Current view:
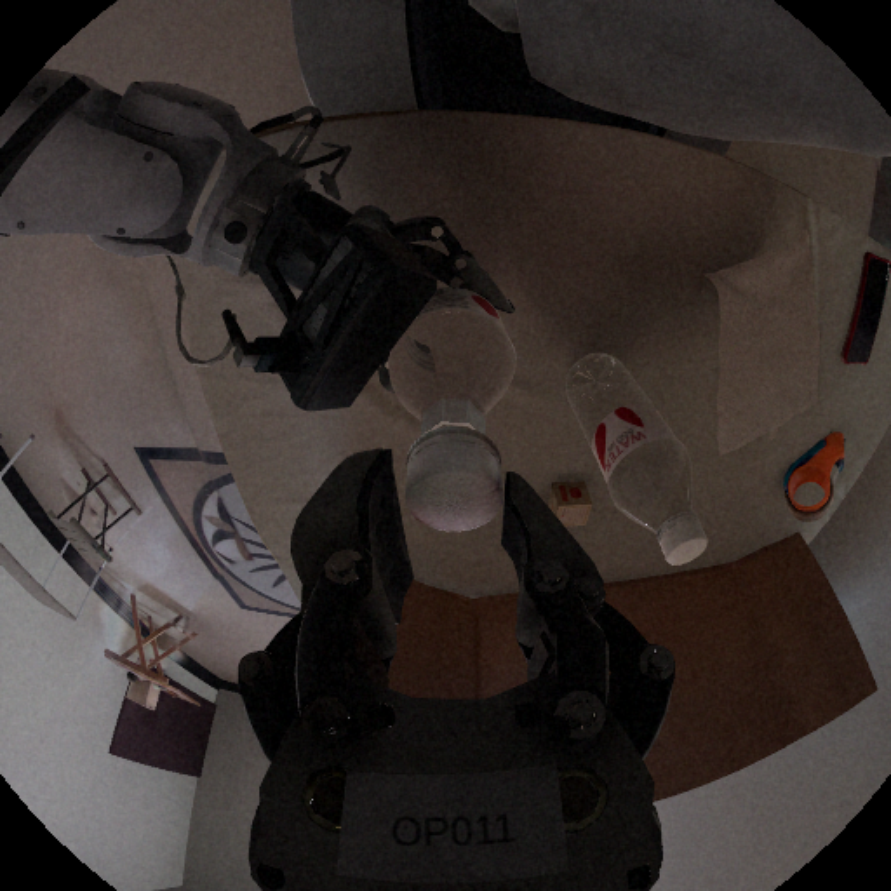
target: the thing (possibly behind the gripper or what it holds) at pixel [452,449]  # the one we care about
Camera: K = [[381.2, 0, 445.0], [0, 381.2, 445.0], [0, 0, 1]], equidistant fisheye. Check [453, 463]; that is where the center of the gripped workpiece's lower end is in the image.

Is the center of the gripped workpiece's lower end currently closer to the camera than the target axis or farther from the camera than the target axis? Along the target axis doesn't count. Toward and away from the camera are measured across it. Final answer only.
closer
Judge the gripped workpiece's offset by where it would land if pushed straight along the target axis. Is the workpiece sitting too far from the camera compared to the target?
No
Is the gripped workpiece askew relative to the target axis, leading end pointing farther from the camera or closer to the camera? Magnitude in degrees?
1.9° closer
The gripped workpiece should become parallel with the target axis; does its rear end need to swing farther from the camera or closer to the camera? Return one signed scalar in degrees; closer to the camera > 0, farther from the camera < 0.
1.9
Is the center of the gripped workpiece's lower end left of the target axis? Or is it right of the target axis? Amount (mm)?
0.4 mm right
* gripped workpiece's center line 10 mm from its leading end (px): [453, 484]
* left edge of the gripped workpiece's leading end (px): [406, 463]
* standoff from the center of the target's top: 13.9 mm
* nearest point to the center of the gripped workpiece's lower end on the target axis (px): [452, 473]
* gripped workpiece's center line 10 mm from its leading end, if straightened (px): [453, 483]
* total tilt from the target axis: 2.0°
